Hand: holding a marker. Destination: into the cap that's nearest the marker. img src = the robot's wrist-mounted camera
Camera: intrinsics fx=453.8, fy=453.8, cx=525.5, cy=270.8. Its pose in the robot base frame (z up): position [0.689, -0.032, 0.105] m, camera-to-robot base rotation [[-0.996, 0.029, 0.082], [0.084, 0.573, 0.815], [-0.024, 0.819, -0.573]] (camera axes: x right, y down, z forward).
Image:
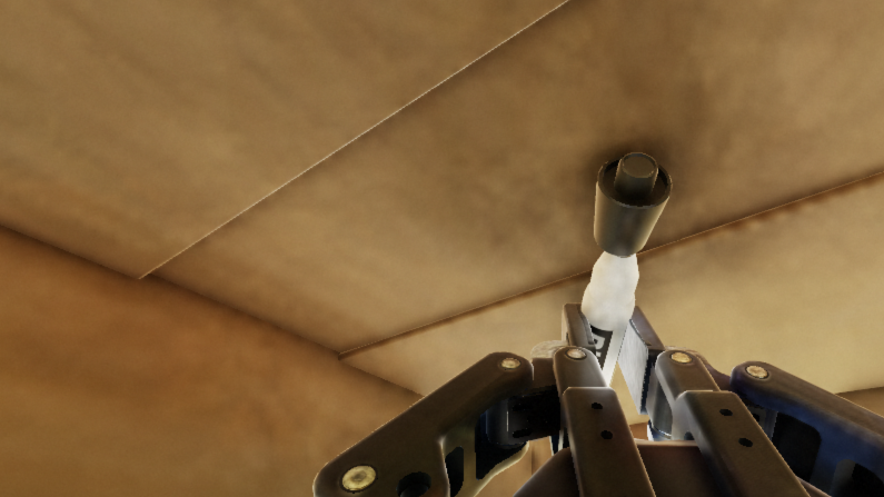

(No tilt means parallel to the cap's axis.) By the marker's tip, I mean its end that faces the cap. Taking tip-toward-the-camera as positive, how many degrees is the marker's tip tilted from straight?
-11 degrees
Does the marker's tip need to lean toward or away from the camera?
It needs to lean toward the camera.
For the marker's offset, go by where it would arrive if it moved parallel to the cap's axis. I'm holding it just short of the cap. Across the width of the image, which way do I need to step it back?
To the left.
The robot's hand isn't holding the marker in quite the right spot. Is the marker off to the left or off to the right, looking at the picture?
It's off to the right.
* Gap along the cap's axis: 3.5 mm
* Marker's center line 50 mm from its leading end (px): [596, 348]
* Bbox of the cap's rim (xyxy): [594, 217, 644, 255]
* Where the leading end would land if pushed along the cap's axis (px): [623, 241]
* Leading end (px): [621, 248]
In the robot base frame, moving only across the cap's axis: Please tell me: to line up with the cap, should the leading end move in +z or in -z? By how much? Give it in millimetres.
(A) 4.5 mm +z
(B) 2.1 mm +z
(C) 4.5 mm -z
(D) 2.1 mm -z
D
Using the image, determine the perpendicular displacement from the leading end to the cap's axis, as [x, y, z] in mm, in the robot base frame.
[1.0, -0.1, -2.1]
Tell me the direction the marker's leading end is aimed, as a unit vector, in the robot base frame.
[-0.12, -0.98, -0.18]
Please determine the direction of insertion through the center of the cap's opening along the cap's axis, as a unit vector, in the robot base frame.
[-0.09, -1.00, 0.01]
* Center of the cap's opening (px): [619, 235]
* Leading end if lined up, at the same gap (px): [617, 243]
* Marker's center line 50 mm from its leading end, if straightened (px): [599, 326]
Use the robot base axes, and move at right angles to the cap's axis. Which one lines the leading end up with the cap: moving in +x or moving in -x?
+x
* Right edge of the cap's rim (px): [644, 242]
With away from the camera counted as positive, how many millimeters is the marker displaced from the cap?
-1.7 mm
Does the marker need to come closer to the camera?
No.
